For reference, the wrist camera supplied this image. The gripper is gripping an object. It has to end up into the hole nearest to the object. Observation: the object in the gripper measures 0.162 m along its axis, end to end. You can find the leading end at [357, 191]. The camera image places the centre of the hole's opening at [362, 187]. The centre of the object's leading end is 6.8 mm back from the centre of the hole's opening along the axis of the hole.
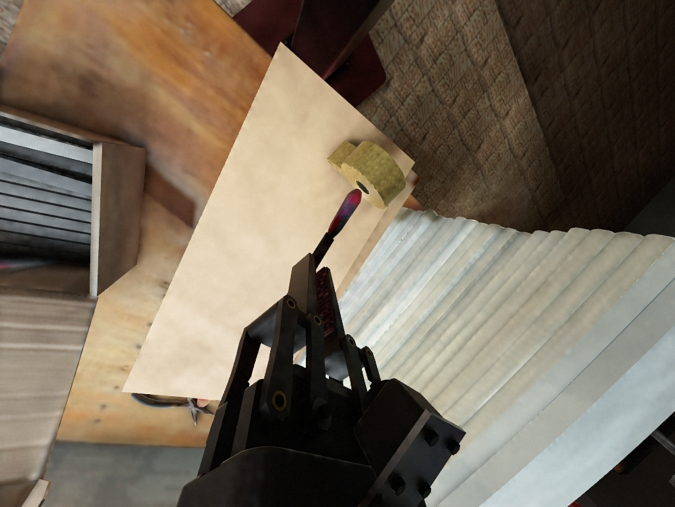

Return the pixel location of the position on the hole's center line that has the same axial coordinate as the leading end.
[358, 192]
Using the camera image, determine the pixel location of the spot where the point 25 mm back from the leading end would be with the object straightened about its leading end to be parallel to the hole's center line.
[341, 208]
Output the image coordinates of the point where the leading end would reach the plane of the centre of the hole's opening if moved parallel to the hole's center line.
[362, 187]
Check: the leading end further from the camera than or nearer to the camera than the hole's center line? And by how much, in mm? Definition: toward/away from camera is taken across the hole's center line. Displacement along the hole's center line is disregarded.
Hard to tell from this view: somewhere between 6 mm nearer and 12 mm further. A closer look or another angle would help.
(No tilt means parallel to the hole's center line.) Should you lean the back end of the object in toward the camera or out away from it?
away
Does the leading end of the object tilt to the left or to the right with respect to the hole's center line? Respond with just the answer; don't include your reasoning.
left
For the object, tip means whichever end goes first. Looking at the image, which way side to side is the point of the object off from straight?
Left
